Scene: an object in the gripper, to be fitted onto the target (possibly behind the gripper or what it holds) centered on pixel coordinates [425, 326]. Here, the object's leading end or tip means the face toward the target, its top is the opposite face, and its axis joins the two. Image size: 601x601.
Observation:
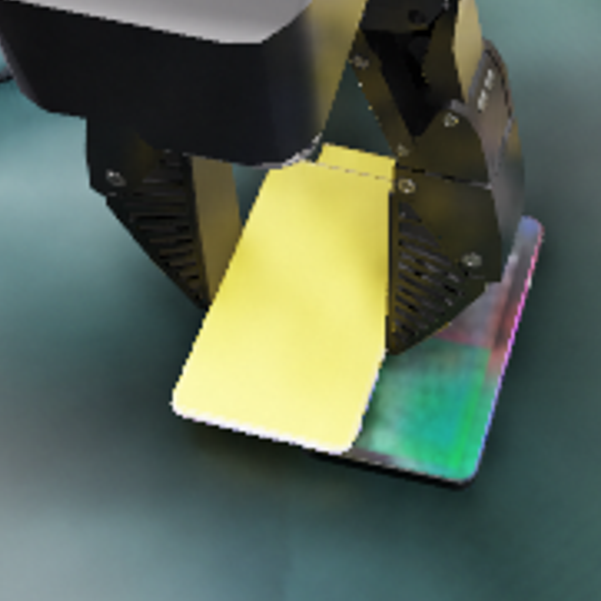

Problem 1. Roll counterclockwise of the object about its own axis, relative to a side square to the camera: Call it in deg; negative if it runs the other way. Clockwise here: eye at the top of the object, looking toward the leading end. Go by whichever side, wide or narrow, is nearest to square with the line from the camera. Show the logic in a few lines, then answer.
Across its leading end, its midline runs from [224, 278] to [397, 318]
Square to the camera, that would run from [219, 301] to [400, 294]
So it's rolled about 19° clockwise
Answer: -19
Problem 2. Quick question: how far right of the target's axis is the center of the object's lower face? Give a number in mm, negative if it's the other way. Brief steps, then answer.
Leading end at [310, 298], target at [425, 326]
Gap along the axis ≈ 5.8 mm
Pushed straight on, it lands at [311, 310]
Its miss has a component of 113.0 px left
Scale that way ≈ 3.53 px/mm
Offset = 113.0 / 3.53 = 32.0 mm
Answer: -32.0
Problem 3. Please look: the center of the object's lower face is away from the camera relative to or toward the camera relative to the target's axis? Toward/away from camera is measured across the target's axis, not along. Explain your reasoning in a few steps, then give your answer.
Leading end at [310, 298], target at [425, 326]
Gap along the axis ≈ 5.8 mm
Pushed straight on, it lands at [311, 310]
Its miss has a component of 20.3 px away from the camera
Scale that way ≈ 2.84 px/mm
Offset = 20.3 / 2.84 = 7.1 mm
Answer: Away
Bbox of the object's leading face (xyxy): [166, 157, 440, 457]
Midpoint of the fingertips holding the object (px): [312, 300]
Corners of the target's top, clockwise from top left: [383, 185], [547, 218], [473, 485], [290, 444]
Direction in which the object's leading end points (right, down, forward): [-0.03, 0.52, 0.85]
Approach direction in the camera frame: [0.00, 0.52, 0.85]
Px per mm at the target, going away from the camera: 2.9
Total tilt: 2°
